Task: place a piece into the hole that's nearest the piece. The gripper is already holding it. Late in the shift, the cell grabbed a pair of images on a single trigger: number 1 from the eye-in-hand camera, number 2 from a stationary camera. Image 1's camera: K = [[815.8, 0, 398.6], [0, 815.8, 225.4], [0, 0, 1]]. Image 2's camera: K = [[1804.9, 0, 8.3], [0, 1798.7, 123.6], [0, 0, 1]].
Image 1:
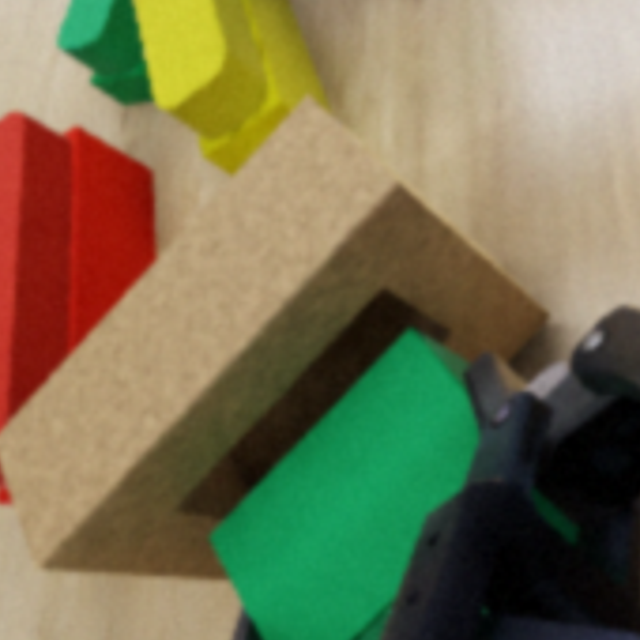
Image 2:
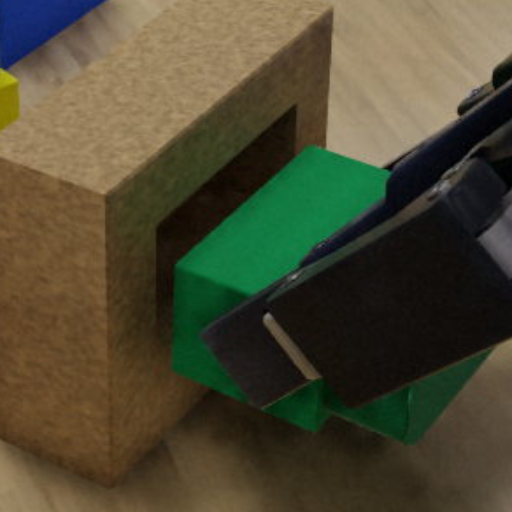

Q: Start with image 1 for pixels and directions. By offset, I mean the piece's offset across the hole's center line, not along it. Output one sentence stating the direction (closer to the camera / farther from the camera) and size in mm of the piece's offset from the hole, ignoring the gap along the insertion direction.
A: The piece is 7.9 mm farther from the camera.
